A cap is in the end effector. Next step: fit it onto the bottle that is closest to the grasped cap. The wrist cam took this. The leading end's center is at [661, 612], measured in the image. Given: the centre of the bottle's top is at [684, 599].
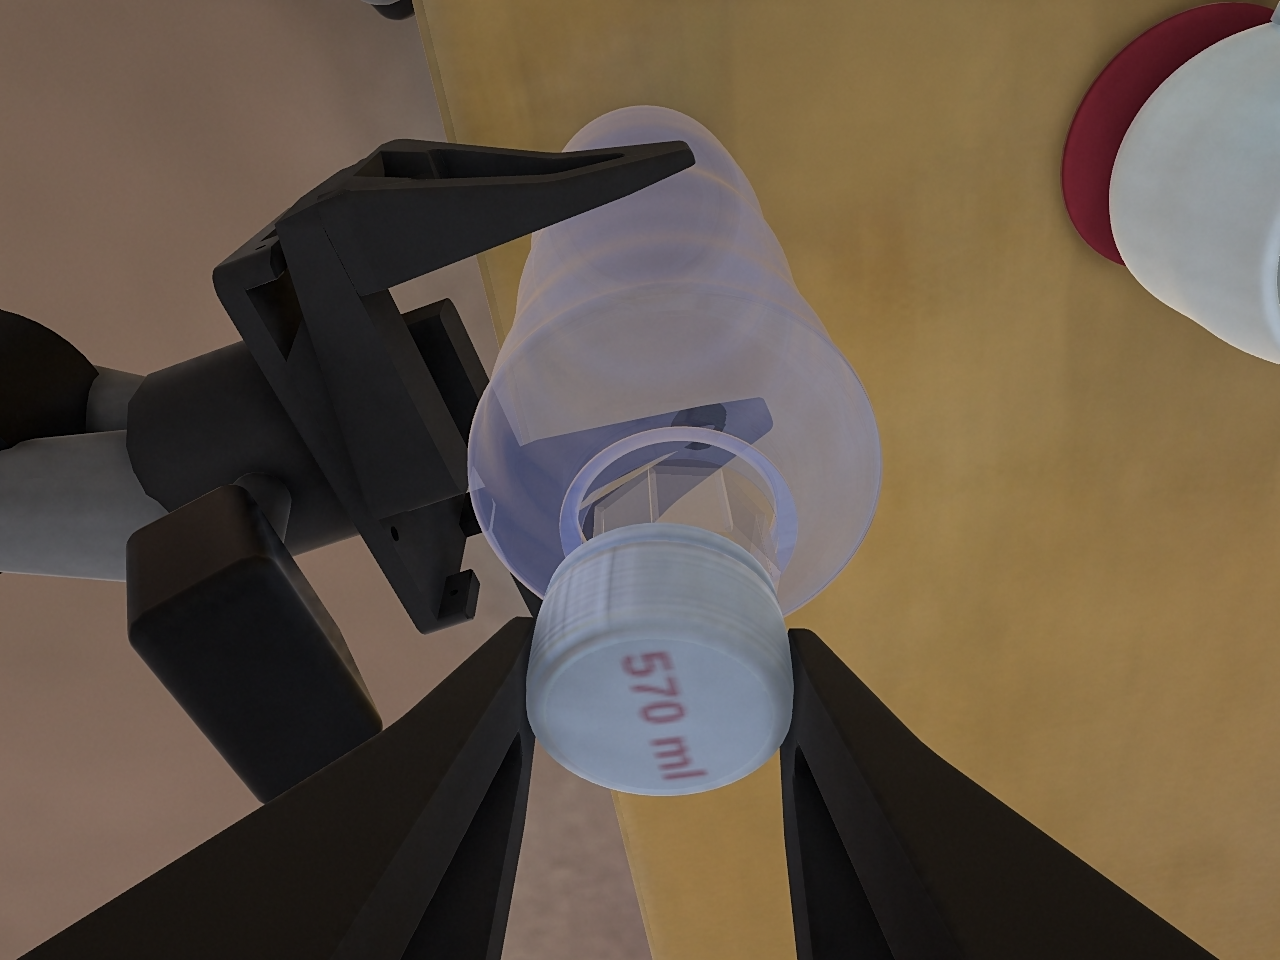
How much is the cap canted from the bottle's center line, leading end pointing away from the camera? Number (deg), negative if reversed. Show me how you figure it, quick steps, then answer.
If it were straight, the cap would be seen about 39° from end-on
It's seen about 44° from end-on
Its rear end leans 44 - 39 = 5° away from the camera, so its leading end points towards the camera
Answer: -5
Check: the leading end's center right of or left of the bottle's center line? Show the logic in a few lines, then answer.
Leading end at [661, 612], bottle at [684, 599]
Gap along the axis ≈ 2.6 mm
Pushed straight on, it lands at [660, 600]
Its miss has a component of 23.8 px left
Scale that way ≈ 7.17 px/mm
Offset = 23.8 / 7.17 = 3.3 mm
Answer: left
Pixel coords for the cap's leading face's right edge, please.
[779, 607]
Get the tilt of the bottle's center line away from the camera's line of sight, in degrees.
38°
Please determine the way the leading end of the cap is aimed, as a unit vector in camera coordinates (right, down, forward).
[0.04, -0.58, 0.82]
